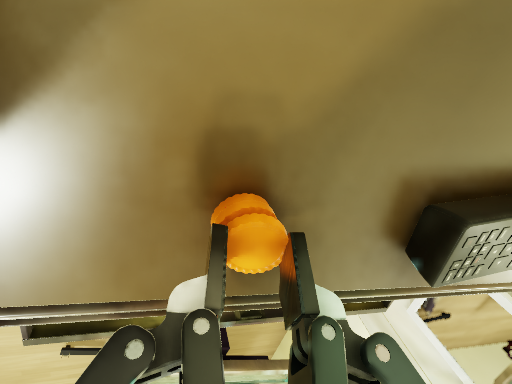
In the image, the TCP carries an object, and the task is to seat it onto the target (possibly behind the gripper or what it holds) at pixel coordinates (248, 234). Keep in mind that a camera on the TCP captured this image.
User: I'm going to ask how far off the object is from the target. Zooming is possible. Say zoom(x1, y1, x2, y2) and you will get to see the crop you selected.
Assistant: zoom(200, 150, 340, 290)
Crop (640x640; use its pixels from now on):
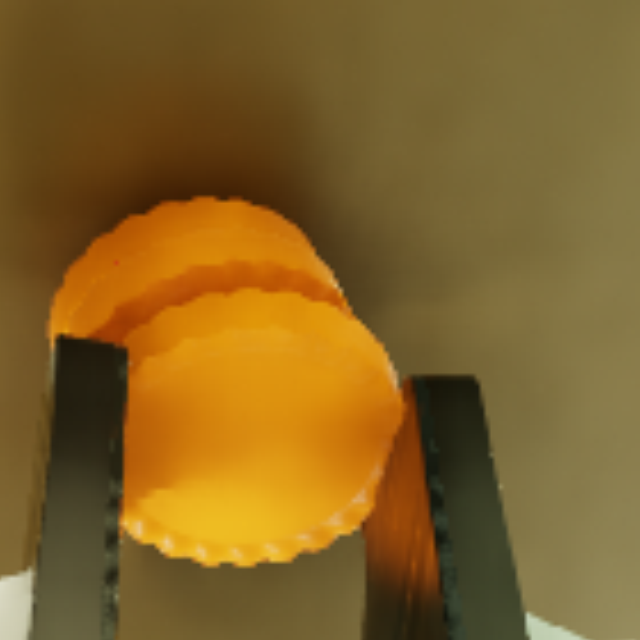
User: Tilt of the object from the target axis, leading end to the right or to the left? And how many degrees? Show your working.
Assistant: Leading end at (244, 410)
10 mm back along its center line: (252, 480)
If it were straight, that would be at (270, 479)
The difference has a component of 17.4 px to the left
At about 10.32 px/mm, that's 17.4 / 10.32 = 1.7 mm
Its tail end leans asin(1.7 / 10) = 10° that way, so its leading end points to the right
Final answer: right, 10°
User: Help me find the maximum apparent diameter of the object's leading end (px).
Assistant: 309 px
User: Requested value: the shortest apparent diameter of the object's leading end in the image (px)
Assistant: 231 px
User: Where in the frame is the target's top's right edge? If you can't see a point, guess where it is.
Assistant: (361, 331)
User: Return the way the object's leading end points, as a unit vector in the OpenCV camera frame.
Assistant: [-0.09, -0.54, 0.84]
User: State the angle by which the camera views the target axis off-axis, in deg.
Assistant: 43°
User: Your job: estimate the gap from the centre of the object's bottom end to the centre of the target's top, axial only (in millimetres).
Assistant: 3.6 mm
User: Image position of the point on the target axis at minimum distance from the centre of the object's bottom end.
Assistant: (227, 409)
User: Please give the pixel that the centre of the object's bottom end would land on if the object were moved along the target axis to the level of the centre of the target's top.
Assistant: (235, 388)
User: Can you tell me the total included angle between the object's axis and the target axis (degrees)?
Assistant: 10°
